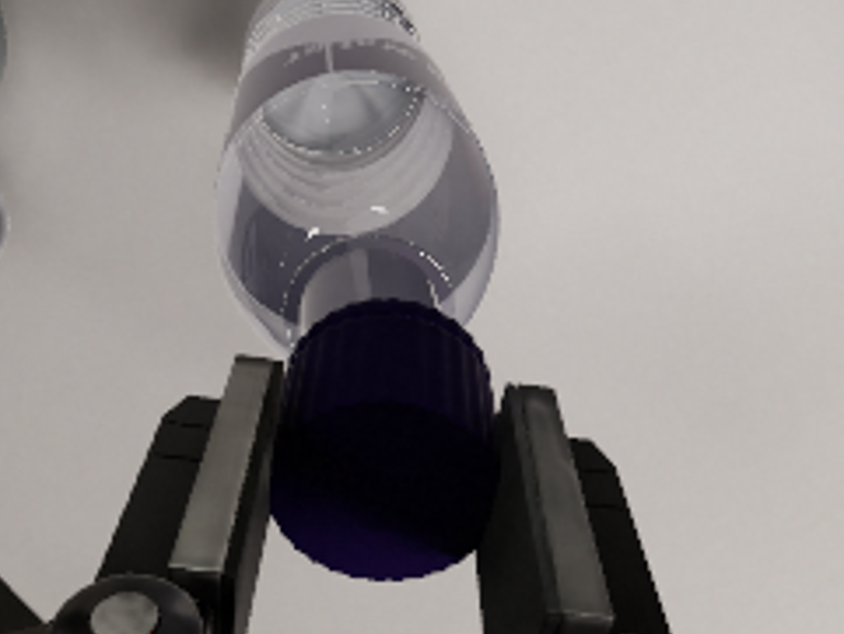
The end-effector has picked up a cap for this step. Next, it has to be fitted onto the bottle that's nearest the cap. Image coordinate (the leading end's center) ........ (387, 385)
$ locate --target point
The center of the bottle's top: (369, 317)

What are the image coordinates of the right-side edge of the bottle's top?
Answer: (456, 303)

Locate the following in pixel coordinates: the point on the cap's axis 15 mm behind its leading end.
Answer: (385, 449)

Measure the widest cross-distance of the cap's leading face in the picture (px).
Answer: 205

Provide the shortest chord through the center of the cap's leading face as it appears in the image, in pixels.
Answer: 170

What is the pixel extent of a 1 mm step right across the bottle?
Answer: 5.6

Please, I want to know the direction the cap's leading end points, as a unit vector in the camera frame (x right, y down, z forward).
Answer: [0.07, -0.54, 0.84]

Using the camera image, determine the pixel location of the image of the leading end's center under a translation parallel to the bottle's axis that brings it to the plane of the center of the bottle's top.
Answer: (371, 287)

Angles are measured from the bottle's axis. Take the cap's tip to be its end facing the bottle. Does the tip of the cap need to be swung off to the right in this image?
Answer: No.

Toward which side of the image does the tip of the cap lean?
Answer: Right

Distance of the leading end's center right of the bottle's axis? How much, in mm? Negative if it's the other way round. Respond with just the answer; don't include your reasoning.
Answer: 1.1

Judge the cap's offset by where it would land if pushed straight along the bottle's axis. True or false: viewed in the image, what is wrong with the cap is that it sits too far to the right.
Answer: True

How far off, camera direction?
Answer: 5.9 mm too close to the camera.
